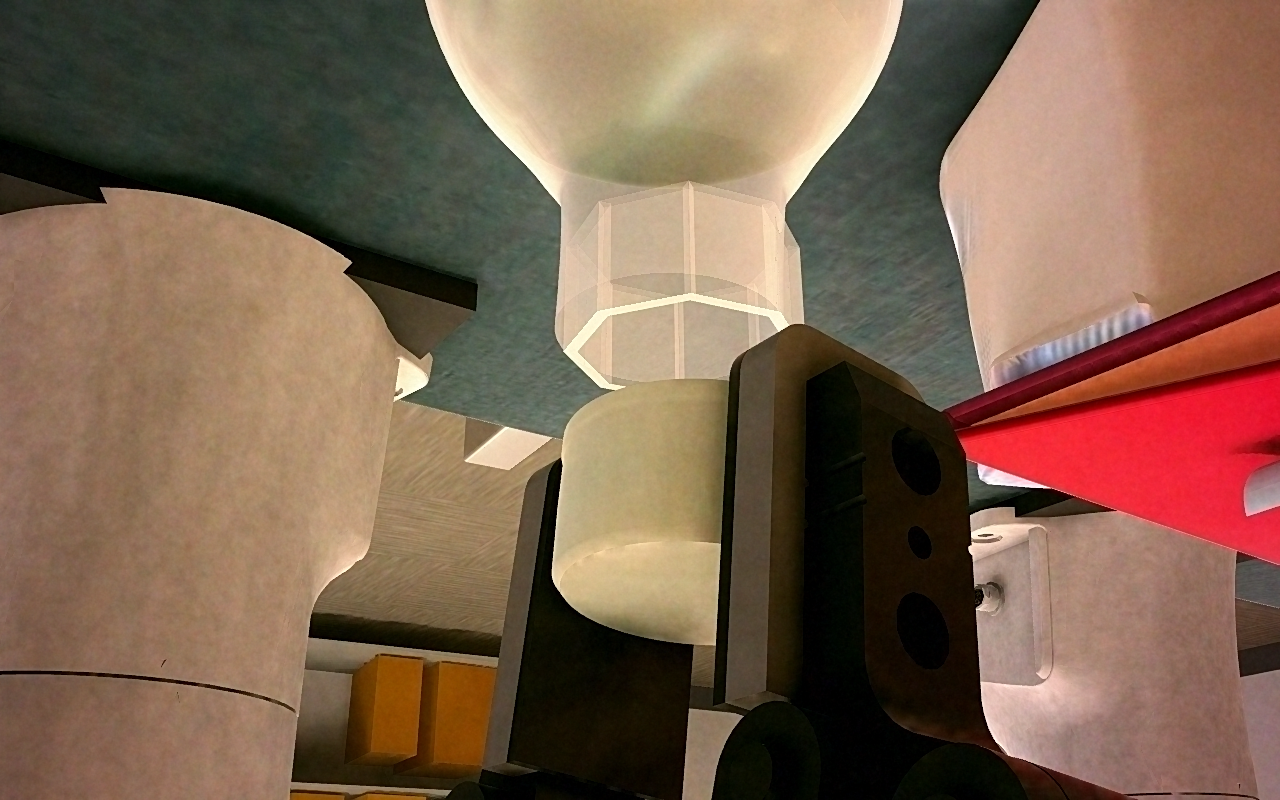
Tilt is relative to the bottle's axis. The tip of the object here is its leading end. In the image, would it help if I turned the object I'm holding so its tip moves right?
No
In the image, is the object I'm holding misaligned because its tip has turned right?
Yes
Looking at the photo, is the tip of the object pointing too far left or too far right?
It's pointing too far right.
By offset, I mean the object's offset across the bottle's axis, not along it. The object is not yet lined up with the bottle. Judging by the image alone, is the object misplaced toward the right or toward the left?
Toward the right
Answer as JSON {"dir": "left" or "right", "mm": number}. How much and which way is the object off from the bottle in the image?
{"dir": "right", "mm": 2.0}
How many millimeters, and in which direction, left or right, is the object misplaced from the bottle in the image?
2.0 mm, right
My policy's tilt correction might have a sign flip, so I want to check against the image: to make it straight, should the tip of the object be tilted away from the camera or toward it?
The tip should be tilted toward the camera.
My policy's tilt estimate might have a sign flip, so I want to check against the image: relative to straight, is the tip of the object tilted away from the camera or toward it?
The tip is tilted away from the camera.
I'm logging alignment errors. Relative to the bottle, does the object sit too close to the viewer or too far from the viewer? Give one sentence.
It sits too far from the viewer.
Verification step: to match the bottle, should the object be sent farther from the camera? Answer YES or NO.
NO
